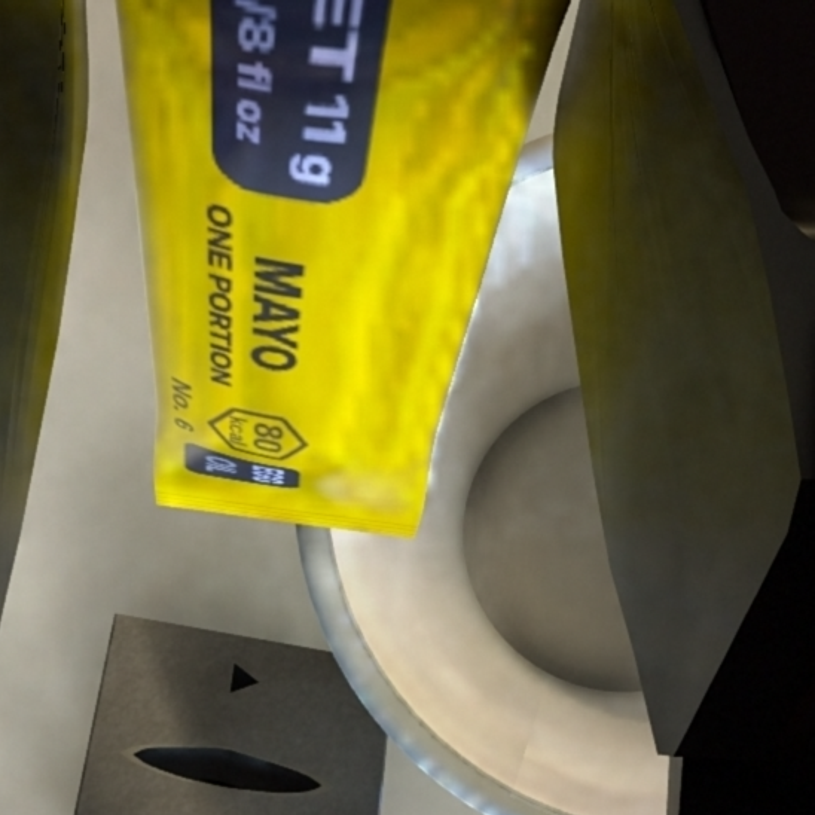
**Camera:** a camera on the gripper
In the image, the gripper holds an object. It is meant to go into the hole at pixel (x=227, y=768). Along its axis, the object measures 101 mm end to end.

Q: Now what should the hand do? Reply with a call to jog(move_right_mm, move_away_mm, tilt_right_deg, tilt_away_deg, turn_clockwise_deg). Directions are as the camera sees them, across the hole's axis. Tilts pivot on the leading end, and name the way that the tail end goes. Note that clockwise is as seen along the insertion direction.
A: jog(3.8, -4.0, 5, 6, 0)
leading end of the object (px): [285, 520]
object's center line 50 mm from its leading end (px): [309, 282]
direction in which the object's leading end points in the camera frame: [-0.03, 0.41, 0.91]
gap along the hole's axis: 76.5 mm
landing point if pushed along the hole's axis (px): [213, 736]
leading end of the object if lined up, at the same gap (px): [306, 561]
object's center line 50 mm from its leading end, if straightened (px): [376, 245]
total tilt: 8 degrees
